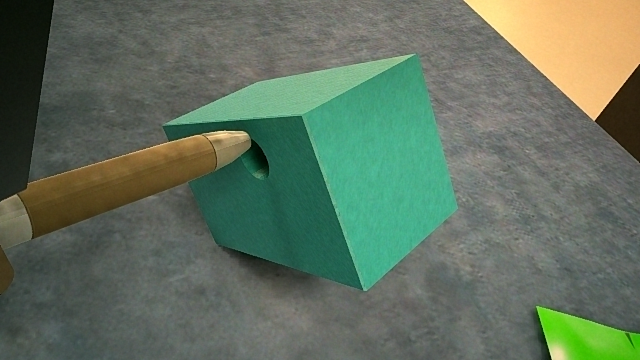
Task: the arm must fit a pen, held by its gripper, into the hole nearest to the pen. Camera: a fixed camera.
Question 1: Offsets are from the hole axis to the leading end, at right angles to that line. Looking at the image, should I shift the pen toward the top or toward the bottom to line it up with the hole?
Shift it toward the bottom of the image.

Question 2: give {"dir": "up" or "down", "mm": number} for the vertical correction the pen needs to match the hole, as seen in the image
{"dir": "down", "mm": 5.2}

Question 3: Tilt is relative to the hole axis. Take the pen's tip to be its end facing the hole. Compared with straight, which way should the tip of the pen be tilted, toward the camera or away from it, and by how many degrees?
Toward the camera, 9°

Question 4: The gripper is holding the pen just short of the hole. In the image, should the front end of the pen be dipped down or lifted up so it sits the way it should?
up

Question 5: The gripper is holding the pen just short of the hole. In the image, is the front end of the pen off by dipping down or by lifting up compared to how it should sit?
down

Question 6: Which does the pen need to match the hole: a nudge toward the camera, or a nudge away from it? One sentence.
It needs a nudge away from the camera.
